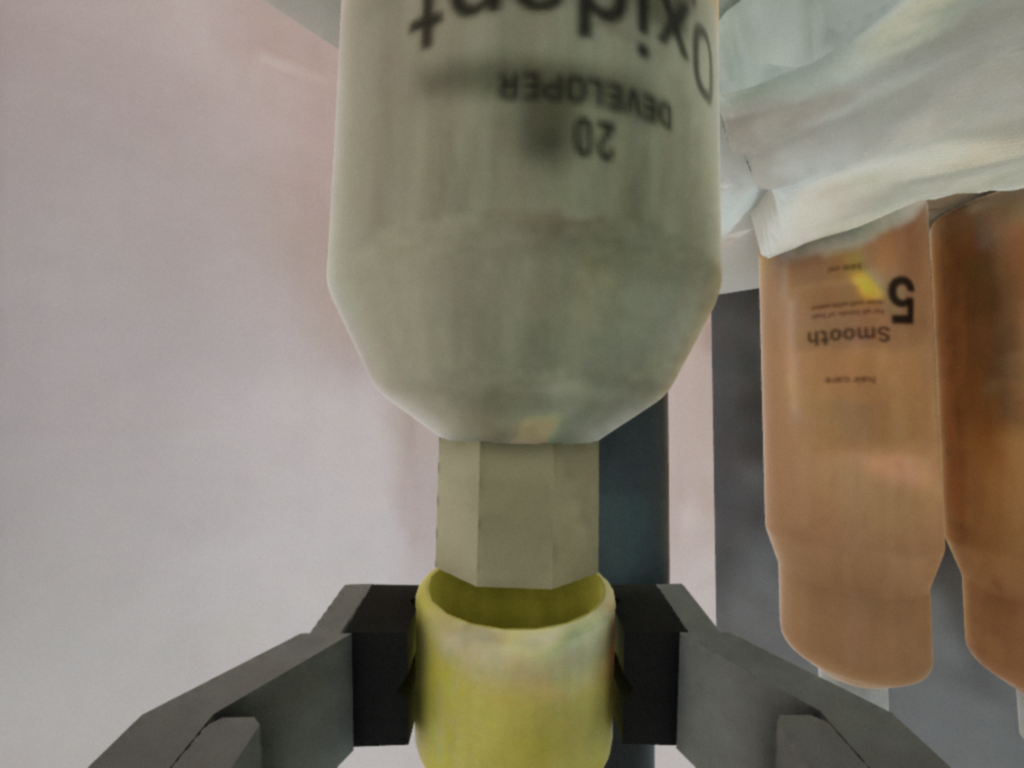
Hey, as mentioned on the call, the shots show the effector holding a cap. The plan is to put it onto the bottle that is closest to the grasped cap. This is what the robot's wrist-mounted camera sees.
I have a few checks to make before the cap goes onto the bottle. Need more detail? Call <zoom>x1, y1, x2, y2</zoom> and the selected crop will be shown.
<zoom>320, 458, 630, 768</zoom>
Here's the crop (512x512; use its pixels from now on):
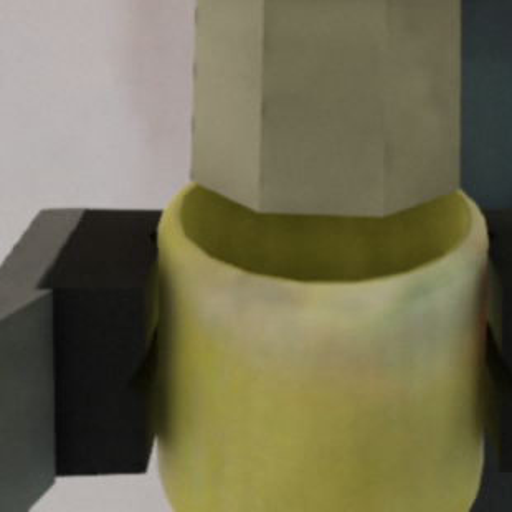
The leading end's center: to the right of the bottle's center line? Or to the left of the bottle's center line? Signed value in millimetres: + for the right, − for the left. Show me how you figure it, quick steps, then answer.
Leading end at (322, 204), bottle at (326, 167)
Gap along the axis ≈ 3.8 mm
Pushed straight on, it lands at (323, 167)
Its miss has a component of 2.7 px to the left
Scale that way ≈ 9.5 px/mm
Offset = 2.7 / 9.5 = 0.3 mm
So: -0.3
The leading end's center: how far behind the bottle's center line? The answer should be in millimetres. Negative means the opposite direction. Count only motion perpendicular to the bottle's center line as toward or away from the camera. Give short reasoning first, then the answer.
Leading end at (322, 204), bottle at (326, 167)
Gap along the axis ≈ 3.8 mm
Pushed straight on, it lands at (323, 167)
Its miss has a component of 0.4 px toward the viewer
Scale that way ≈ 3.02 px/mm
Offset = 0.4 / 3.02 = 0.1 mm
So: -0.1
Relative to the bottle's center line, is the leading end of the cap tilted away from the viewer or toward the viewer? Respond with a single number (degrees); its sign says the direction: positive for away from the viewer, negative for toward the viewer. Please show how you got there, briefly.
Leading end at (322, 204)
20 mm back along its center line: (320, 395)
If it were straight, that would be at (319, 404)
The difference has a component of 8.7 px away from the viewer
At about 6.08 px/mm, that's 8.7 / 6.08 = 1.4 mm
Its back end leans asin(1.4 / 20) = 4° that way, so its leading end points toward the viewer
So: -4
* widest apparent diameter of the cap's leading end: 329 px
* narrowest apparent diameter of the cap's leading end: 148 px
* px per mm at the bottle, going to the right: 9.5
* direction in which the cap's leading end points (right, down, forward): [0.01, -1.00, 0.00]
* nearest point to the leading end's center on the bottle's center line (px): (325, 204)
